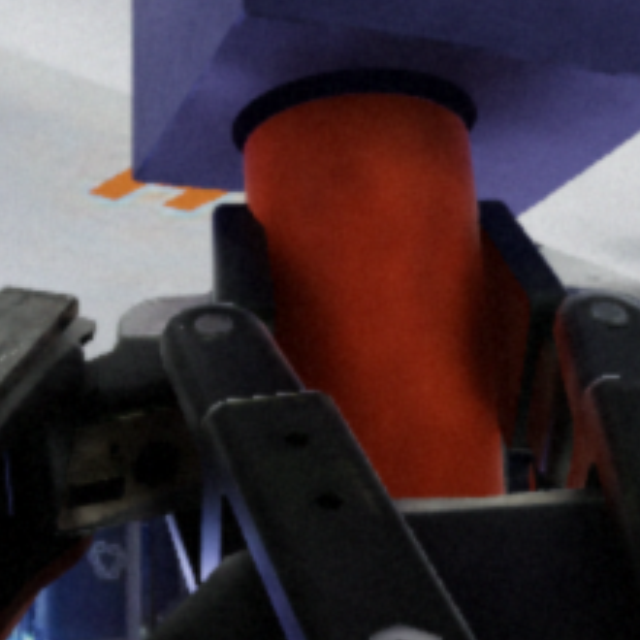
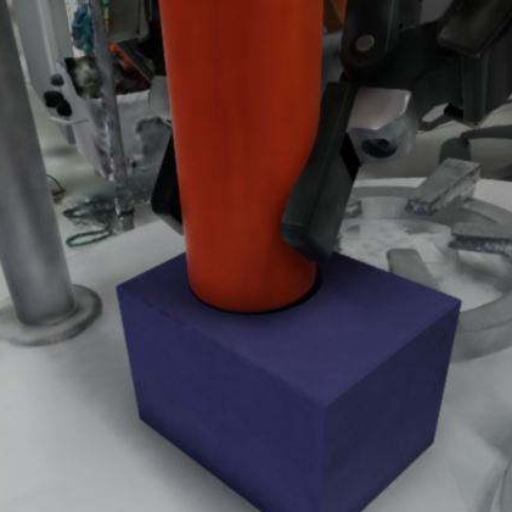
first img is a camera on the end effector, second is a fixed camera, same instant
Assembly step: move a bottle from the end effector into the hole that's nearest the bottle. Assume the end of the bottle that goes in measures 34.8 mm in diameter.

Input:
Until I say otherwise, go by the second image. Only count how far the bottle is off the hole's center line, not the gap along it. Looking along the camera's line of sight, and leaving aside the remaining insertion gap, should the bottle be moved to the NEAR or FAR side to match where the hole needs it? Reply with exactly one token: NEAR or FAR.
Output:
FAR
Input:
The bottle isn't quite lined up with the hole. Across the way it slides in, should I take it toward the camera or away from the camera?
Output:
away
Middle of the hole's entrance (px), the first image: (354, 128)
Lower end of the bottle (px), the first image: (355, 140)
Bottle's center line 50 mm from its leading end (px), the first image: (378, 468)
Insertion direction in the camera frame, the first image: [-0.01, -0.91, 0.42]
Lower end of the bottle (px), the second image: (251, 279)
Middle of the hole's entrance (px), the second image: (254, 277)
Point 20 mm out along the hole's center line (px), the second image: (252, 211)
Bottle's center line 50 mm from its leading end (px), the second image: (244, 91)
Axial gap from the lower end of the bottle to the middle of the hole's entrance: 0.9 mm
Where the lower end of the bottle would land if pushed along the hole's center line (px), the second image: (251, 282)
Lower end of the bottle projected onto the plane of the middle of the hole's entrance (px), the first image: (355, 135)
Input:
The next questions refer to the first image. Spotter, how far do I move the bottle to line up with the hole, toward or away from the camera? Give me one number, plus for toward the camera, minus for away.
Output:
+2.7 mm
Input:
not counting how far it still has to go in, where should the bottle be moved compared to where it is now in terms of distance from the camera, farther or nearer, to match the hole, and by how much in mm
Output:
nearer, 2.7 mm
